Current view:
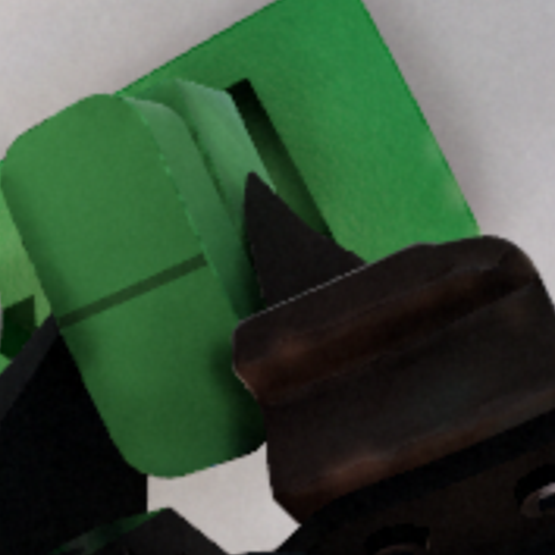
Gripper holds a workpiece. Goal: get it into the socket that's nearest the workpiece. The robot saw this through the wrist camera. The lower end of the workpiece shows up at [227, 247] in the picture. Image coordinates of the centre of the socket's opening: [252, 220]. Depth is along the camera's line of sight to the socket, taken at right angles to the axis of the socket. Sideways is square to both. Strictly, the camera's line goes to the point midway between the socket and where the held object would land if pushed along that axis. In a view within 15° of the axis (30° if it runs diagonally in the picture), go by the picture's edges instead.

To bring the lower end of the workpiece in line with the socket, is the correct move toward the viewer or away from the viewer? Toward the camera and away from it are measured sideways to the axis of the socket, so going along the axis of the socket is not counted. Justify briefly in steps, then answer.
Leading end at [227, 247], socket at [252, 220]
Gap along the axis ≈ 18.0 mm
Pushed straight in, it lands at [240, 225]
Its miss has a component of 10.4 px away from the viewer
Scale that way ≈ 3.87 px/mm
Offset = 10.4 / 3.87 = 2.7 mm
So: toward

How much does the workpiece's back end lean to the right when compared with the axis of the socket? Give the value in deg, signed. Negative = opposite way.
-9

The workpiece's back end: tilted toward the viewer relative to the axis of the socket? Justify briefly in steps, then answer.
Leading end at [227, 247]
50 mm back along its center line: [145, 285]
If it were straight, that would be at [170, 338]
The difference has a component of 29.7 px toward the viewer
At about 5.53 px/mm, that's 29.7 / 5.53 = 5.4 mm
Its back end leans asin(5.4 / 50) = 6° that way, so its leading end points away from the viewer
So: yes

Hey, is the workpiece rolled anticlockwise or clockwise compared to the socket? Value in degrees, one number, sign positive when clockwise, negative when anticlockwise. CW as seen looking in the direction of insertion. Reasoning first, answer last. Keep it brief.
Across its leading end, its midline runs from [169, 122] to [285, 371]
Matched to the socket, that would run from [167, 124] to [288, 370]
So it's rolled about 1° clockwise
So: 1

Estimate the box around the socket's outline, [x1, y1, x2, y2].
[136, 76, 368, 351]

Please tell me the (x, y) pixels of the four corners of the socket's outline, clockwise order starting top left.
[136, 137], [246, 76], [368, 301], [256, 351]

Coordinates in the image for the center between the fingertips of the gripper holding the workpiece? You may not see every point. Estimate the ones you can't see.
[200, 234]

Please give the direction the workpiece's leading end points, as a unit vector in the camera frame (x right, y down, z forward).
[0.28, 0.04, 0.96]

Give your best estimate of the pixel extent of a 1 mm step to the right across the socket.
4.1

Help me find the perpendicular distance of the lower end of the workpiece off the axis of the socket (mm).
3.3
